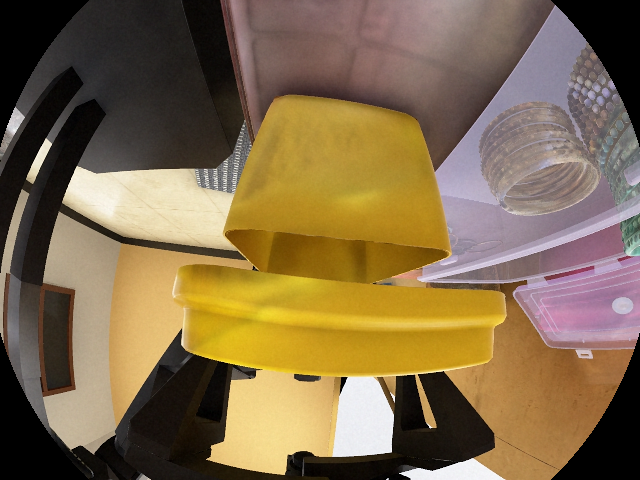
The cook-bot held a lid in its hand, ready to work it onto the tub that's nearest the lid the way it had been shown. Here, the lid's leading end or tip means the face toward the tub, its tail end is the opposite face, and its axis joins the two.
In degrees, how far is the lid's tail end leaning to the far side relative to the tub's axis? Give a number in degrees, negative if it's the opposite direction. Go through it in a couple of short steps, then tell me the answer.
If it were straight, the lid would be seen about 95° from end-on
It's seen about 82° from end-on
Its tail end leans 95 - 82 = 13° to the near side, so its leading end points to the far side
Answer: -13

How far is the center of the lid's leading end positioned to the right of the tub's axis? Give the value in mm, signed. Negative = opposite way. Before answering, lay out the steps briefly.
Leading end at x=325, y=328, tub at x=325, y=270
Gap along the axis ≈ 29.8 mm
Pushed straight on, it lands at x=330, y=264
Its miss has a component of 4.4 px right
Scale that way ≈ 1.96 px/mm
Offset = 4.4 / 1.96 = 2.2 mm
Answer: 2.2

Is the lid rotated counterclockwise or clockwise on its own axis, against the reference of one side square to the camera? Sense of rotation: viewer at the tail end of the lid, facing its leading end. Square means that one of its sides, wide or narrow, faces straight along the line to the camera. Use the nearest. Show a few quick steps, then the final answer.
Across its leading end, its midline runs from x=228, y=314 to x=413, y=331
Square to the camera, that would run from x=232, y=317 to x=419, y=329
So it's rolled about 8° clockwise
Answer: Clockwise

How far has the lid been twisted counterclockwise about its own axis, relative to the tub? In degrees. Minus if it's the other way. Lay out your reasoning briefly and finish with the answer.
Across its leading end, its midline runs from x=228, y=314 to x=413, y=331
Matched to the tub, that would run from x=228, y=315 to x=414, y=331
So it's rolled about 1° clockwise
Answer: -1
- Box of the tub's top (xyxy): [209, 222, 466, 286]
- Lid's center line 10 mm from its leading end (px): x=324, y=349
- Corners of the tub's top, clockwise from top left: x=209, y=222, x=466, y=249, x=365, y=286, x=265, y=277
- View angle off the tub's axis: 81°
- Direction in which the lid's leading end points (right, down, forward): [0.08, -0.86, 0.50]
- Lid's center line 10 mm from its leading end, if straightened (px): x=324, y=349
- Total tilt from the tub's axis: 13°
